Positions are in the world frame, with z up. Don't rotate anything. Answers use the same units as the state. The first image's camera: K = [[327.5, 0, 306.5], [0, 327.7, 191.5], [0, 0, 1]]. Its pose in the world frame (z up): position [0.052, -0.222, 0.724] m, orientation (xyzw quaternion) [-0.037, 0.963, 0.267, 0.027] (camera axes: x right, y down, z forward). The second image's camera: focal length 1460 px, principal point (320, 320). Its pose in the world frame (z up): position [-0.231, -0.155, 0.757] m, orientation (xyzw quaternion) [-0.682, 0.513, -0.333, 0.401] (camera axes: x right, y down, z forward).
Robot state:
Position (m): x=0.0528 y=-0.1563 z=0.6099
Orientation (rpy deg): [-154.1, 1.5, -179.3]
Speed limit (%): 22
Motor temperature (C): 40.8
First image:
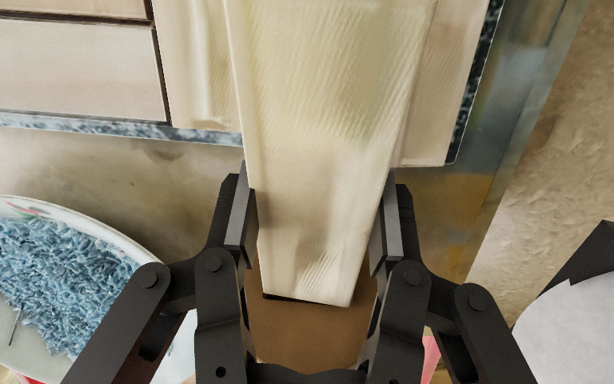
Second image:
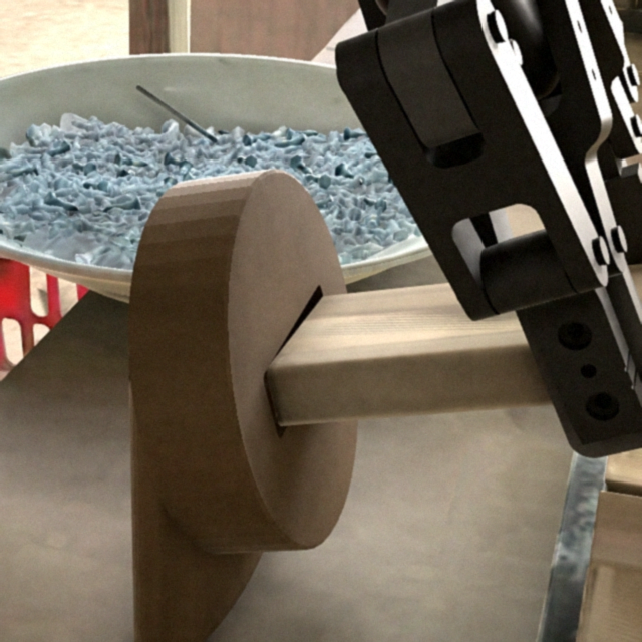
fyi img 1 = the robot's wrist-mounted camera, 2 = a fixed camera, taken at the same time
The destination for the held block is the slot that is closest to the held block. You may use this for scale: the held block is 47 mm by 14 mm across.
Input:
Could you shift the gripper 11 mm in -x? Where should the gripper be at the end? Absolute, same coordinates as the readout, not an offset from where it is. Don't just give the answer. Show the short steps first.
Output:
Now at x=0.0528 y=-0.1563 z=0.6099
Move by x=-0.0110 y=0.0000 z=0.0000
x: 0.0528 - 0.0110 = 0.0418
y: -0.1563 + 0.0000 = -0.1563
z: 0.6099 + 0.0000 = 0.6099
=> x=0.0418 y=-0.1563 z=0.6099
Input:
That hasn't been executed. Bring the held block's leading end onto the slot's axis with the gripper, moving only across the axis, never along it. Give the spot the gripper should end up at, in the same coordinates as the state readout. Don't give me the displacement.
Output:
x=0.0523 y=-0.1562 z=0.6102
